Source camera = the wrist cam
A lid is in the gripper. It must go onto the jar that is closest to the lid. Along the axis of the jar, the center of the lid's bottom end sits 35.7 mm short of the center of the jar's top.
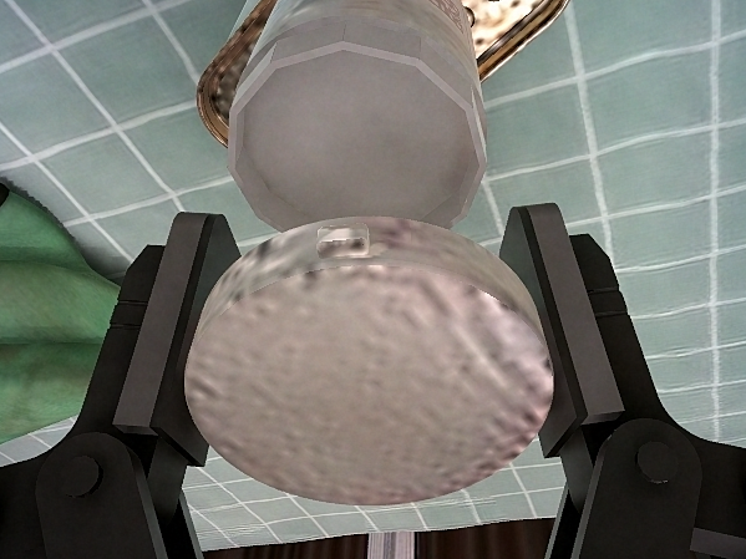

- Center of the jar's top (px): (355, 167)
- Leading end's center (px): (371, 356)
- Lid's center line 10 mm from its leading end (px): (370, 404)
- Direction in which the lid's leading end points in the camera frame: [-0.02, -0.64, 0.76]
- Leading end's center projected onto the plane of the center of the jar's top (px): (382, 212)
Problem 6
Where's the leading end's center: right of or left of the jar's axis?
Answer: Right
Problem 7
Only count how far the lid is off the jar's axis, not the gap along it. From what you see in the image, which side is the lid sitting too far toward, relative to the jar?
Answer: The right
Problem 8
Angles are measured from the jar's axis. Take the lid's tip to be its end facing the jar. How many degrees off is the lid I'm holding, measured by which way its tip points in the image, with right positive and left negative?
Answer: -3°
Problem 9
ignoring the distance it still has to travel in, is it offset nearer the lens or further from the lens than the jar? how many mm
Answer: further from the lens, 10.2 mm
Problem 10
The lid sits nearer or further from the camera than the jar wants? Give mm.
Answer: Further, 10.2 mm.
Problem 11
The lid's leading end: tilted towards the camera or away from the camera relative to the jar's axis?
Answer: Away
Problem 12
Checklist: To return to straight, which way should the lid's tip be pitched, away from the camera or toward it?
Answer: The tip should be pitched 7° toward the camera.
